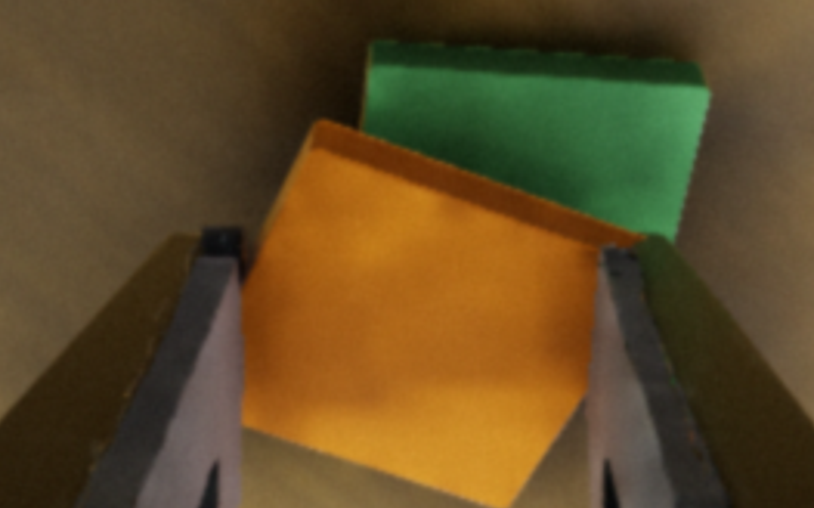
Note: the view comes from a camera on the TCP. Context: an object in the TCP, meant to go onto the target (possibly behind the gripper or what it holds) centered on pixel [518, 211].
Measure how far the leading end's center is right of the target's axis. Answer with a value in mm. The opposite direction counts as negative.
-8
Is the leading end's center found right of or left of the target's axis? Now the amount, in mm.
8 mm left
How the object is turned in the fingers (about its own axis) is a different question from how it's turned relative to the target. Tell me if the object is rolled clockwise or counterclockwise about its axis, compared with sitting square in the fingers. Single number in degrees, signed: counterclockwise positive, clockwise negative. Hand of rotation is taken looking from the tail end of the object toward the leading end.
-22.4
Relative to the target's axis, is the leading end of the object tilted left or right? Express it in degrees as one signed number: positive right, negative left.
4.6
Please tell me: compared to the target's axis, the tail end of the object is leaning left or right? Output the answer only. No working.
Left
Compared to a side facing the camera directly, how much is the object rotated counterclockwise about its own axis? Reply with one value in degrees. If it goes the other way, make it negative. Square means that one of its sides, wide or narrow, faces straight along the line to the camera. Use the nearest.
-20.6
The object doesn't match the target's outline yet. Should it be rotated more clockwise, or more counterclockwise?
It should be rotated more counterclockwise.
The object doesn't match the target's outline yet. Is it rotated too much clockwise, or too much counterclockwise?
It's rotated too much clockwise.
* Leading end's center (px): (418, 306)
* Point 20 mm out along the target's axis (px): (551, 445)
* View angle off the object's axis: 45.9°
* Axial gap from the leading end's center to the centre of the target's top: 8 mm
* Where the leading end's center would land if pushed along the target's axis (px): (414, 221)
